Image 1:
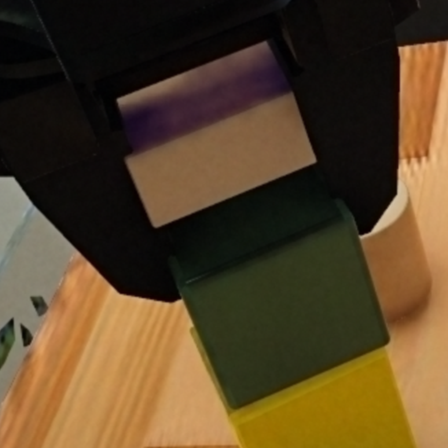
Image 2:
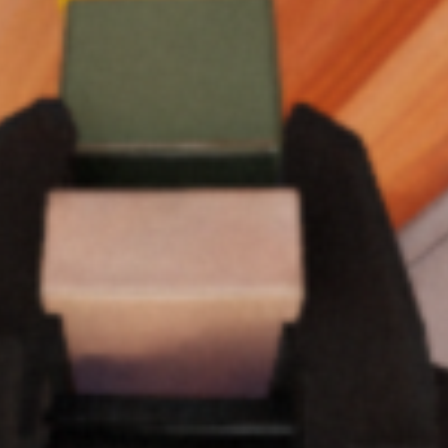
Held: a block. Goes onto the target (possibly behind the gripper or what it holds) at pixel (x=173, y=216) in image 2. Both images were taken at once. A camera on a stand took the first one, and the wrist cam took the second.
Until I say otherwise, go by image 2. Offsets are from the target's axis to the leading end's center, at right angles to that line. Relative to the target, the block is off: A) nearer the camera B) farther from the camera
A

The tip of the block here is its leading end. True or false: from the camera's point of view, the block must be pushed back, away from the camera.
True

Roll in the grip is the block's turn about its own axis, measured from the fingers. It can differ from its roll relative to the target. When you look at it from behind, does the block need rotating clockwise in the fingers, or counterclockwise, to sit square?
clockwise
